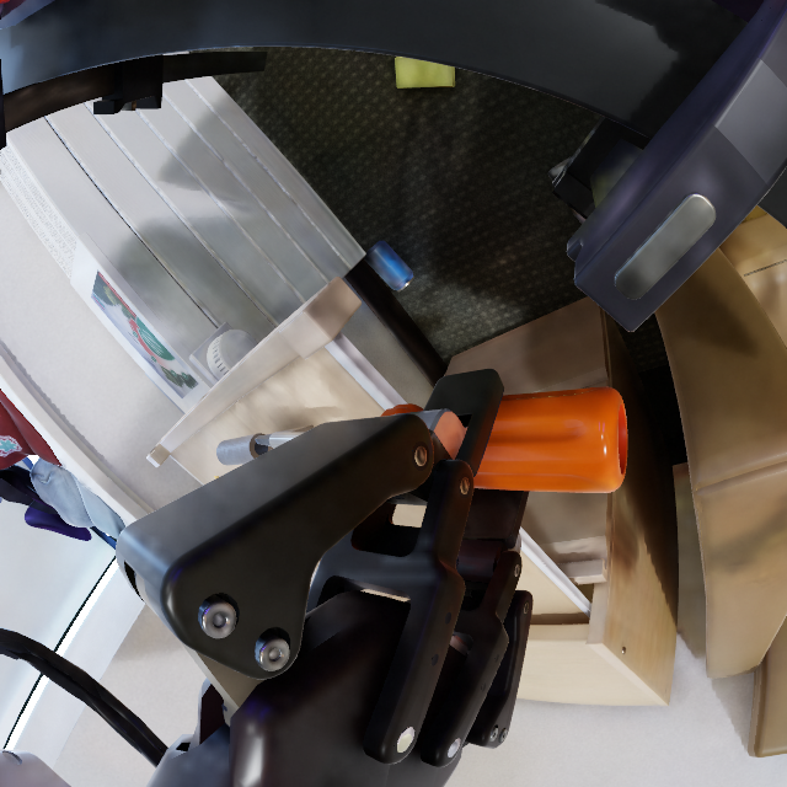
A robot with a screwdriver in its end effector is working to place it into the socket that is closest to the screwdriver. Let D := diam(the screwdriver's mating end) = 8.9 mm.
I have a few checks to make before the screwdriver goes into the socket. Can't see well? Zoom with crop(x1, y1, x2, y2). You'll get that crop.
crop(210, 370, 340, 500)
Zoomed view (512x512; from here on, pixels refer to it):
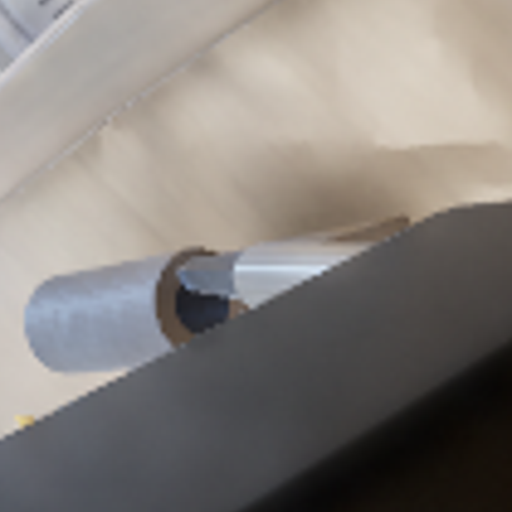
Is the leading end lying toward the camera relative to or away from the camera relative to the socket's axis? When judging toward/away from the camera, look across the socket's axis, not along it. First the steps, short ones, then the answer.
Leading end at [182, 274], socket at [202, 304]
Gap along the axis ≈ 1.8 mm
Pushed straight in, it lands at [175, 275]
Its miss has a component of 21.1 px toward the camera
Scale that way ≈ 5.55 px/mm
Offset = 21.1 / 5.55 = 3.8 mm
Answer: toward
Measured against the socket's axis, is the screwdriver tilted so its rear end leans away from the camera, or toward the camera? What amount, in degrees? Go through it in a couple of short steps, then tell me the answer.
Leading end at [182, 274]
30 mm back along its center line: [294, 277]
If it were straight, that would be at [300, 252]
The difference has a component of 9.6 px toward the camera
At about 5.98 px/mm, that's 9.6 / 5.98 = 1.6 mm
Its rear end leans asin(1.6 / 30) = 3° that way, so its leading end points away from the camera
Answer: toward, 3°
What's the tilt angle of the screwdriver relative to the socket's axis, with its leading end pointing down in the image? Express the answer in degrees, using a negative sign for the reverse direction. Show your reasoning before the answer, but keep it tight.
Leading end at [182, 274]
30 mm back along its center line: [294, 277]
If it were straight, that would be at [300, 252]
The difference has a component of 24.2 px down in the image
At about 7.49 px/mm, that's 24.2 / 7.49 = 3.2 mm
Its rear end leans asin(3.2 / 30) = 6° that way, so its leading end points up in the image
Answer: -6
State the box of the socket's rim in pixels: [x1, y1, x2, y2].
[175, 272, 229, 336]
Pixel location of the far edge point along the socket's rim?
[229, 299]
